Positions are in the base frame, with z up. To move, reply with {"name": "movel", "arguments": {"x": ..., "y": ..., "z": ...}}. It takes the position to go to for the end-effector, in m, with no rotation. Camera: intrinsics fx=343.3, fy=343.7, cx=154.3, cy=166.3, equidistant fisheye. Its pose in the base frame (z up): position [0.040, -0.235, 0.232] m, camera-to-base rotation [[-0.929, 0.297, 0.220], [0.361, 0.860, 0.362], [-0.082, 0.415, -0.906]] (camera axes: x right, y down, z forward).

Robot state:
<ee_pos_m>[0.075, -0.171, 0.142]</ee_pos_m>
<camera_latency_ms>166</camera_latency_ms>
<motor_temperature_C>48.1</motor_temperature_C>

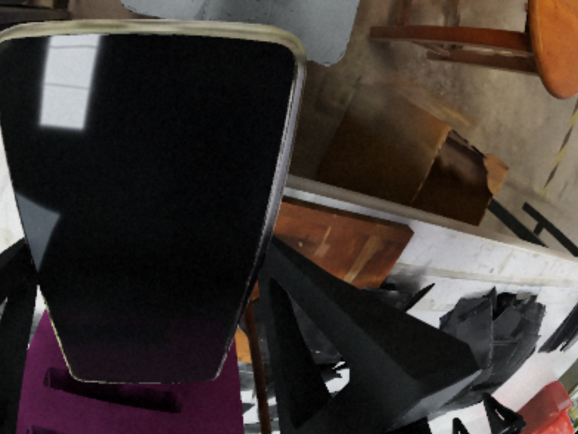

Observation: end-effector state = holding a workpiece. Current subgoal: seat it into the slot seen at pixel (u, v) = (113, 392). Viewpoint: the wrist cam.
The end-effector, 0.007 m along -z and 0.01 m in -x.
{"name": "movel", "arguments": {"x": 0.065, "y": -0.171, "z": 0.135}}
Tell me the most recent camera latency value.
166 ms
